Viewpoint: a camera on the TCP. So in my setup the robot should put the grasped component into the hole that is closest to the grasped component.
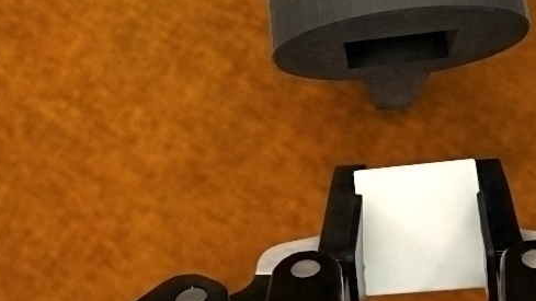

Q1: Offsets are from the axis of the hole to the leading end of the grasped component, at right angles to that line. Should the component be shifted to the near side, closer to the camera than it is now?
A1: No

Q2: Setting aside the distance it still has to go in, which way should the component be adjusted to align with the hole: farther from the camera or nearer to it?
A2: Farther
